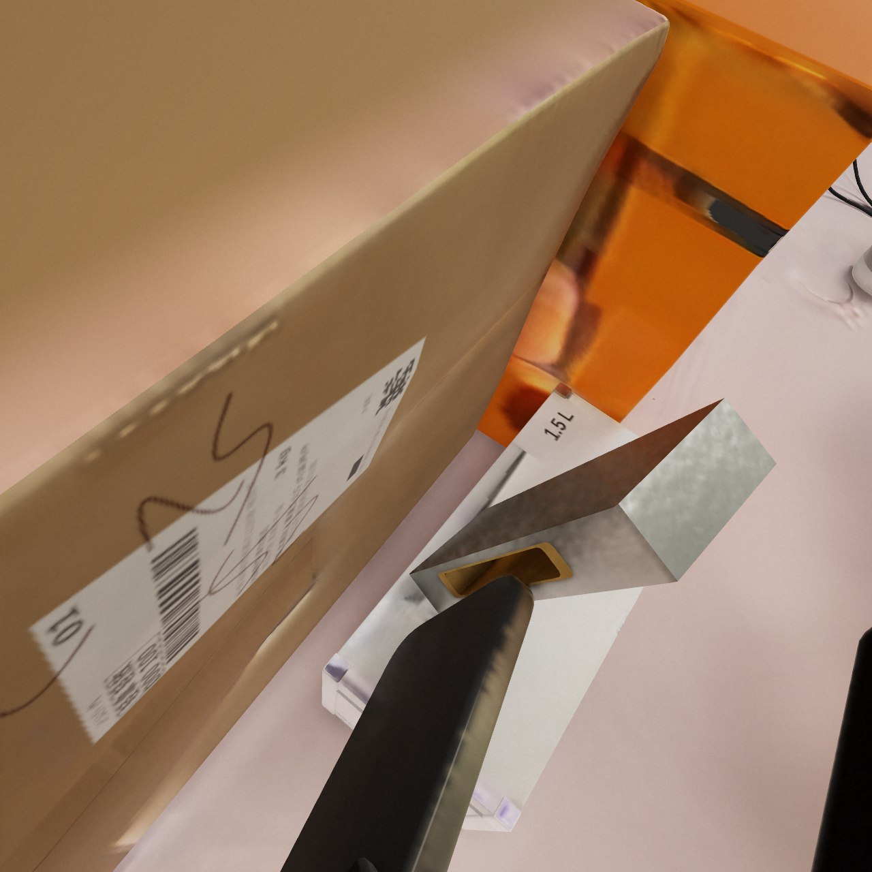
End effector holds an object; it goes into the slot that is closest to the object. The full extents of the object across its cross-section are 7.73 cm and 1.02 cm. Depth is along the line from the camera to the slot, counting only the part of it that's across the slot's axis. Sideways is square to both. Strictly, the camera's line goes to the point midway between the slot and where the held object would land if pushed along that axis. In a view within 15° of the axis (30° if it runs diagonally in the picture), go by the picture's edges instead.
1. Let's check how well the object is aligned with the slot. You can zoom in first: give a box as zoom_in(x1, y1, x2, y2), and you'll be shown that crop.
zoom_in(130, 392, 610, 872)
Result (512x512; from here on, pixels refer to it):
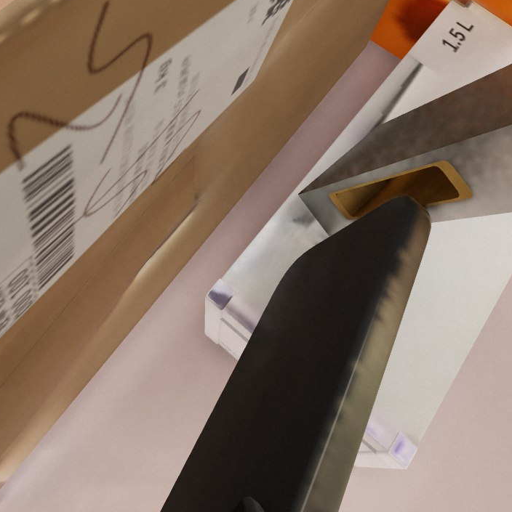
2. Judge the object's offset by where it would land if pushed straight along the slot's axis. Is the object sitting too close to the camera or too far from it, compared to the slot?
Too far
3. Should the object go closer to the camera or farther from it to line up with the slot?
Closer
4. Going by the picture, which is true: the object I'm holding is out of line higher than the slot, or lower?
lower
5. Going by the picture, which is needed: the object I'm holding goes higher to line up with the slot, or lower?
higher
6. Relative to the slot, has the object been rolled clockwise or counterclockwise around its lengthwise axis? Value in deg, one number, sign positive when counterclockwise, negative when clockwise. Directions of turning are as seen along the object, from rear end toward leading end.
1
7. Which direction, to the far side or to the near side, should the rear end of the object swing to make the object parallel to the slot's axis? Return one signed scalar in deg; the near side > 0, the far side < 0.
-18
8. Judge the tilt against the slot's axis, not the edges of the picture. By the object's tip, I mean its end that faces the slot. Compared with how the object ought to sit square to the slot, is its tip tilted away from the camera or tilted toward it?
Away from the camera
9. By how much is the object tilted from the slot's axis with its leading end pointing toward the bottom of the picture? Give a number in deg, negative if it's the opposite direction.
-18
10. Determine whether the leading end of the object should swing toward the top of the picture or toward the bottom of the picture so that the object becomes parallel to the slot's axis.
down
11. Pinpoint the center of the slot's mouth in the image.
[387, 195]
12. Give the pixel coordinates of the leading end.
[358, 232]
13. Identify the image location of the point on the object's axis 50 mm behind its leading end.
[298, 368]
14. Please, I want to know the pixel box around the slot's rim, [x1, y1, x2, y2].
[334, 164, 462, 217]
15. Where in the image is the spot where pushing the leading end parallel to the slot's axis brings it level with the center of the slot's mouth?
[379, 211]
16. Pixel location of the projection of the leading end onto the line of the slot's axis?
[365, 216]
